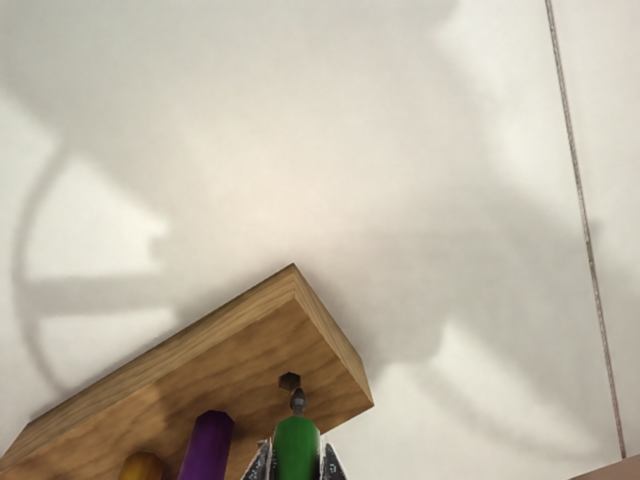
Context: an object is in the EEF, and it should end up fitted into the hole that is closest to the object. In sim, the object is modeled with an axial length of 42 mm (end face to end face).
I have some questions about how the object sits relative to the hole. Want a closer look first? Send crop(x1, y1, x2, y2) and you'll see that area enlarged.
crop(240, 350, 370, 480)
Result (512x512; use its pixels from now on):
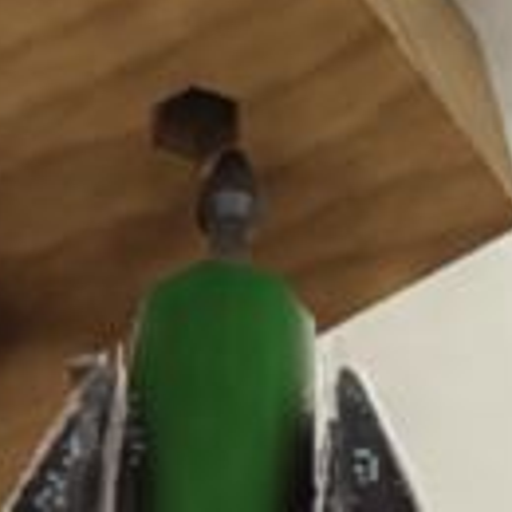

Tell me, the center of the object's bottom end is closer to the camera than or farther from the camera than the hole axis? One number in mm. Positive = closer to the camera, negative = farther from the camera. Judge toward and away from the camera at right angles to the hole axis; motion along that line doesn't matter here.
-2

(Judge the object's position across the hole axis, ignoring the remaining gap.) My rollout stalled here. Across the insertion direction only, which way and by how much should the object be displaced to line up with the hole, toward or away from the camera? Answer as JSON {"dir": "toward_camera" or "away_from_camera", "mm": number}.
{"dir": "toward_camera", "mm": 2}

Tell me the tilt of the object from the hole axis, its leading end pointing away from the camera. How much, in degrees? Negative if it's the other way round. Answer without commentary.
-1
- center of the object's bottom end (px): (233, 155)
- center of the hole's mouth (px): (195, 126)
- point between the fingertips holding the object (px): (215, 475)
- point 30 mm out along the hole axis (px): (201, 479)
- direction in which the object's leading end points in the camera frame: [0.00, -0.36, 0.93]
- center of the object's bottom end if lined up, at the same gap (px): (196, 137)
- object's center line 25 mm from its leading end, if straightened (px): (247, 443)
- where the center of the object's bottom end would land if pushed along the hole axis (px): (233, 144)
